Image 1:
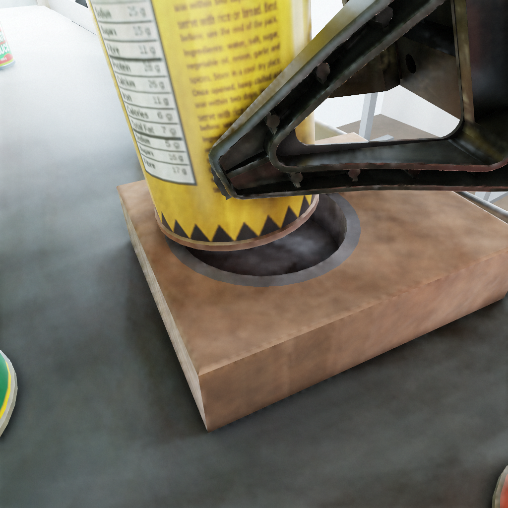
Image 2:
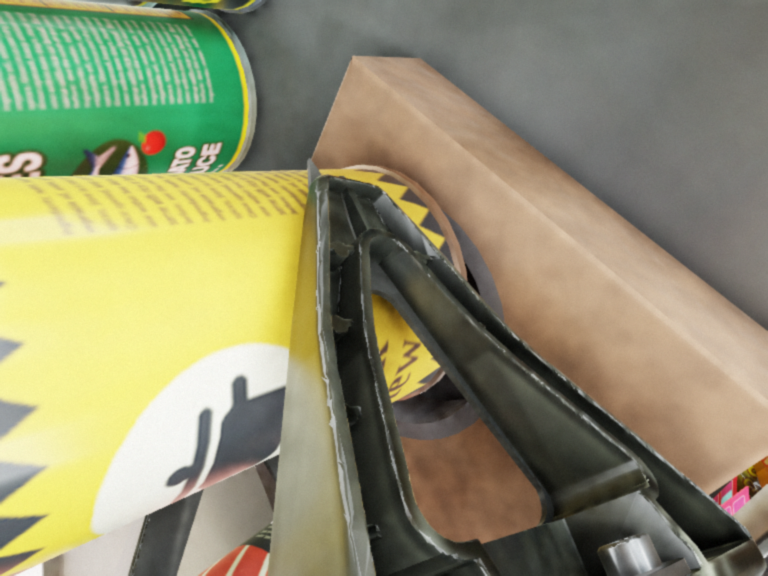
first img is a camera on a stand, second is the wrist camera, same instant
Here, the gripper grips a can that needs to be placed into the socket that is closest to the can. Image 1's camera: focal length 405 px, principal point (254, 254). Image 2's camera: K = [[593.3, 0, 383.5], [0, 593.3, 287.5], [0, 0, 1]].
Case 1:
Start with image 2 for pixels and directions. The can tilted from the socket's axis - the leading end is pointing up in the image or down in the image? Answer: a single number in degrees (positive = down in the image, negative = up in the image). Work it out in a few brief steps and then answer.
Leading end at (372, 284)
50 mm back along its center line: (169, 331)
If it were straight, that would be at (181, 361)
The difference has a component of 33.1 px up in the image
At about 5.95 px/mm, that's 33.1 / 5.95 = 5.6 mm
Its rear end leans asin(5.6 / 50) = 6° that way, so its leading end points down in the image
Final answer: 6
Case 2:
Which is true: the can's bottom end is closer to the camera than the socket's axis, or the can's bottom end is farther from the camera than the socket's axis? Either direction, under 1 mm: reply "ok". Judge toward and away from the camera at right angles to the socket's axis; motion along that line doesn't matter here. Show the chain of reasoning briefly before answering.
Image 2: leading end at (372, 284), socket at (386, 317)
Image 1: leading end at (237, 200), socket at (262, 219)
Let g be the gap along the axis, d the offset away from image 2's camera, and s the offset downward in image 2
s ≈ -8.3 mm
In image 2 it looks -0.3 mm out along the axis: 0.69 g + 0.72 d + 0.03 s = -0.3
In image 1 it looks 6.3 mm out along the axis: 0.82 g - 0.57 d - 0.01 s = 6.3
Solving: g = 4.5 mm, d = -4.4 mm
Final answer: closer
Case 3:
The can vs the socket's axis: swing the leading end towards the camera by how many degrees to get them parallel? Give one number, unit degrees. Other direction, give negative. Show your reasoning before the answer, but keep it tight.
Leading end at (372, 284)
50 mm back along its center line: (169, 331)
If it were straight, that would be at (181, 361)
The difference has a component of 0.9 px farther from the camera
At about 2.92 px/mm, that's 0.9 / 2.92 = 0.3 mm
Its rear end leans asin(0.3 / 50) = 0° that way
Final answer: 0
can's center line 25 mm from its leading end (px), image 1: (224, 127)
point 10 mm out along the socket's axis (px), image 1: (262, 193)
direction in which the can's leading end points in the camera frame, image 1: [0.12, 0.76, 0.63]
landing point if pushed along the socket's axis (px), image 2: (384, 279)
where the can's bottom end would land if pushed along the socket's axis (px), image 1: (237, 211)
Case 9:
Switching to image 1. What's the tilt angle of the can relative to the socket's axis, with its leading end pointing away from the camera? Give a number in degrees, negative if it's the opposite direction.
0
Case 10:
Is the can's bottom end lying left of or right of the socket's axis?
left
